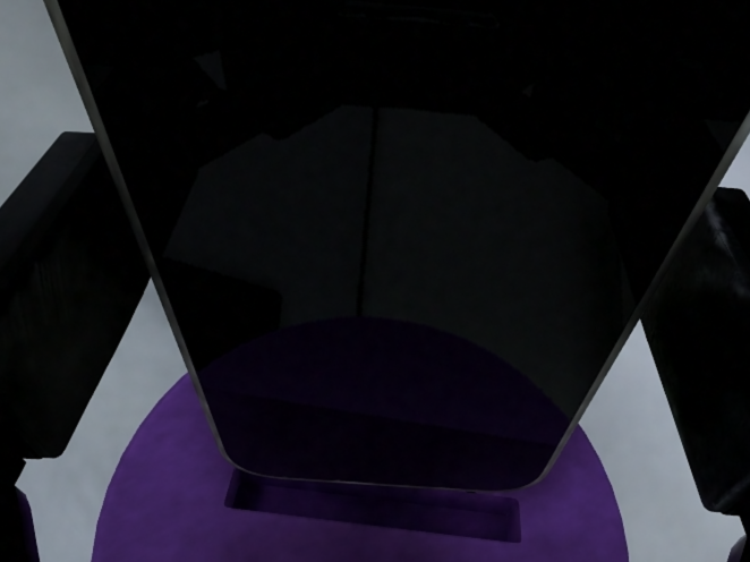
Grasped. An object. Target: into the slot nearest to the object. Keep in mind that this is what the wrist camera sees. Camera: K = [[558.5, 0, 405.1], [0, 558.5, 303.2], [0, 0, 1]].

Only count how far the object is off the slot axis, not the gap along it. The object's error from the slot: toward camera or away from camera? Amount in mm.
Away from camera, 3.1 mm.
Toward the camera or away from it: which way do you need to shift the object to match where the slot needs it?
Toward
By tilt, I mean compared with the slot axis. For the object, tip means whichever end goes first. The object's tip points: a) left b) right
b
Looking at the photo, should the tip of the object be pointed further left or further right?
It should be pointed further left.
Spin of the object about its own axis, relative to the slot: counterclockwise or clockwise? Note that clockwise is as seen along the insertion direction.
Counterclockwise
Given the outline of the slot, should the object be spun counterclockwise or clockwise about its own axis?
Clockwise
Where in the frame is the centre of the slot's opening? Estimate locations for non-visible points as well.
(377, 502)
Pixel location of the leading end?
(384, 468)
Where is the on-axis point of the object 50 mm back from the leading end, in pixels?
(395, 342)
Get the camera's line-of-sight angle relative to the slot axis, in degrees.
22°
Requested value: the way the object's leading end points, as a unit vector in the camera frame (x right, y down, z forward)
[-0.07, 0.66, 0.75]
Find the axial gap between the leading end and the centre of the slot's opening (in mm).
13.5 mm
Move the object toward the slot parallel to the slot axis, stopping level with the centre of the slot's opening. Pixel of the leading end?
(378, 491)
